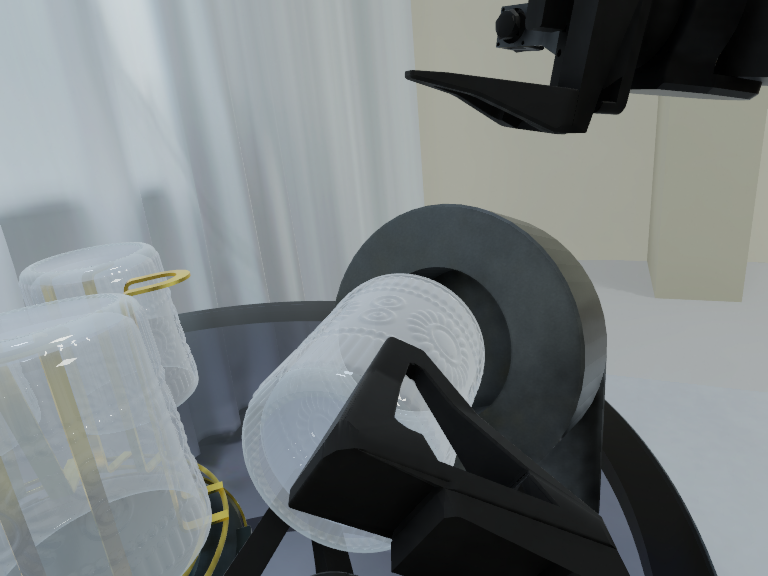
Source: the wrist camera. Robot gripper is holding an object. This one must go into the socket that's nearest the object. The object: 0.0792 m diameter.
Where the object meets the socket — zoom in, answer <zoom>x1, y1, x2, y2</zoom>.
<zoom>240, 200, 560, 520</zoom>
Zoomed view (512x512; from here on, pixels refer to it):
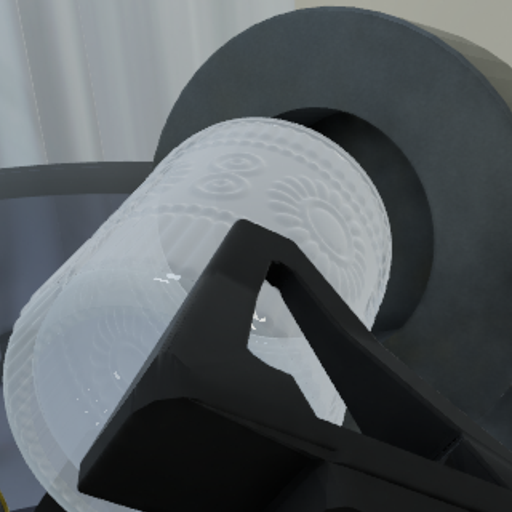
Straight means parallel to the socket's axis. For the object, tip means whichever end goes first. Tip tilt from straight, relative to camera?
13° away from the camera.
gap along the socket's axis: 19.5 mm
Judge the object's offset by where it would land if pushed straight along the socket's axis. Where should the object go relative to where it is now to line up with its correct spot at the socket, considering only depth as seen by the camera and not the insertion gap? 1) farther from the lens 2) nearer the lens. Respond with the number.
2
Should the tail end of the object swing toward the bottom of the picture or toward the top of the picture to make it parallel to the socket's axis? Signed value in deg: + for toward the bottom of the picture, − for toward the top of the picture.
-20
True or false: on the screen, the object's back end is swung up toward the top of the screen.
False
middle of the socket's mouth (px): (313, 231)
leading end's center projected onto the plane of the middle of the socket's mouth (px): (297, 228)
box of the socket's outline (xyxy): [214, 107, 433, 356]
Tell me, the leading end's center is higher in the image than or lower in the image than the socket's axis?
higher
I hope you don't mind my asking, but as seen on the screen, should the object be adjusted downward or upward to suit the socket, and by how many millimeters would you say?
Downward, 2.2 mm
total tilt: 24 degrees
